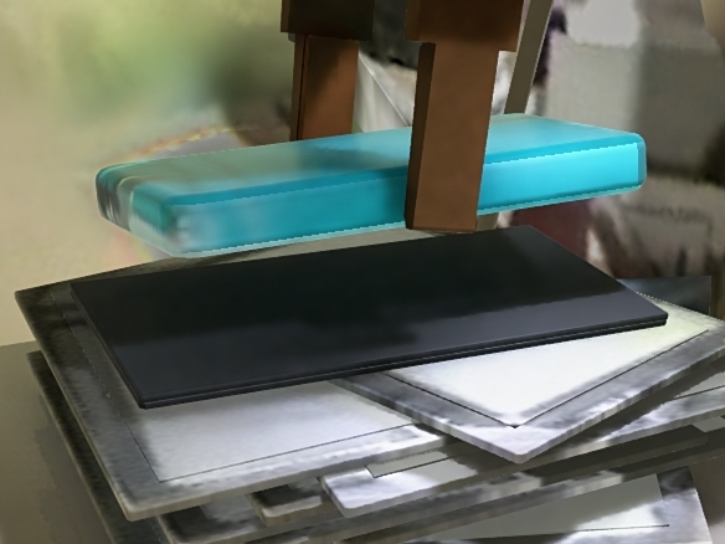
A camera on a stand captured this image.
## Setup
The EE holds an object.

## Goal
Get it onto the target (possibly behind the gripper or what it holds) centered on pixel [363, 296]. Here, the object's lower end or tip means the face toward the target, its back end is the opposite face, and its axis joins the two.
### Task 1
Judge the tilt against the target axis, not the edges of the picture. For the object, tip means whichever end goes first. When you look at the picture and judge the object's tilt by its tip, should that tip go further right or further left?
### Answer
The tip should go further left.

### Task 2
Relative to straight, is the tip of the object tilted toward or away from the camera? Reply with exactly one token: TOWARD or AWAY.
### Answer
TOWARD

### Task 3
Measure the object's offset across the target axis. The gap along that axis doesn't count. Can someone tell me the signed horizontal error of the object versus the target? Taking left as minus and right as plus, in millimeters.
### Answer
+2.5 mm

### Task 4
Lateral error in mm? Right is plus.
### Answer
2.5 mm

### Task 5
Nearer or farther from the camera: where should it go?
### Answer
nearer
